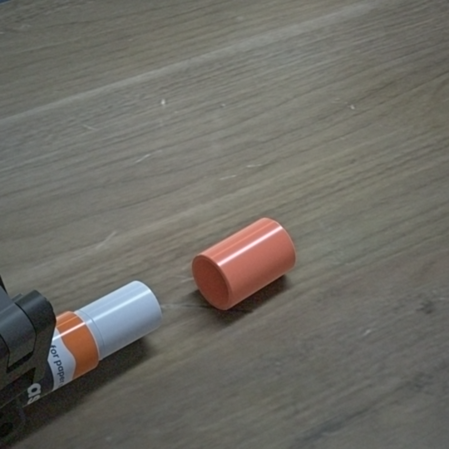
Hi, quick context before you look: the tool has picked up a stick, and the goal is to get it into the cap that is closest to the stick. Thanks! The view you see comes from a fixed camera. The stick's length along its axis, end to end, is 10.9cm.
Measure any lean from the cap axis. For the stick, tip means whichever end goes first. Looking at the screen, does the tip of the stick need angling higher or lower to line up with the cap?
Higher
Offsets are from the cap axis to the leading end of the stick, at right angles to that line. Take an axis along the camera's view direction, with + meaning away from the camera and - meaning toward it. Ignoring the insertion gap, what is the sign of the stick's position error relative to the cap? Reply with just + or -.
+
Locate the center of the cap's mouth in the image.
(211, 282)
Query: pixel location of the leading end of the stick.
(145, 304)
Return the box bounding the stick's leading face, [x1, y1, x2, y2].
[129, 280, 162, 328]
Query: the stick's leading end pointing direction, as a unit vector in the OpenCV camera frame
[0.75, -0.38, 0.54]
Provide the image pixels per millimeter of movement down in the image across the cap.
2.5
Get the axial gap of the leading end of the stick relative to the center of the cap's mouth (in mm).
30 mm
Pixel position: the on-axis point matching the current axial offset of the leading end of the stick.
(154, 316)
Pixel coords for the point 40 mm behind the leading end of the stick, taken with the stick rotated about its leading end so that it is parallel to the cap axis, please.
(62, 353)
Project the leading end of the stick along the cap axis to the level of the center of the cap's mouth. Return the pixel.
(202, 271)
